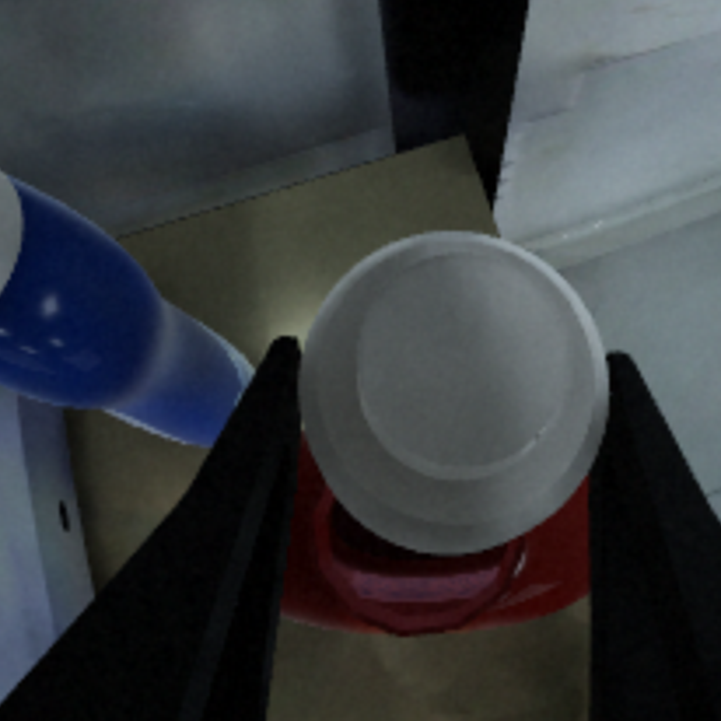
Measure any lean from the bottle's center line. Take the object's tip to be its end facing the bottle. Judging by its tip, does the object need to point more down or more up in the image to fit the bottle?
up

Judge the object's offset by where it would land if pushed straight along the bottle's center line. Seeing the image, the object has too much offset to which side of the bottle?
The right

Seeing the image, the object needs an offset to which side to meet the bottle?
The left

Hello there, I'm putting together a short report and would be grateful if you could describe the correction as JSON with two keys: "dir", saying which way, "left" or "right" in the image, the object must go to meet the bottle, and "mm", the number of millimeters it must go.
{"dir": "left", "mm": 5.6}

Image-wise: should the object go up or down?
Down

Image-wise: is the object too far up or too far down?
Too far up

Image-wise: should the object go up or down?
Down

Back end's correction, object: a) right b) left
b

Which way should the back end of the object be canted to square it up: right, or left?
It should be canted left.
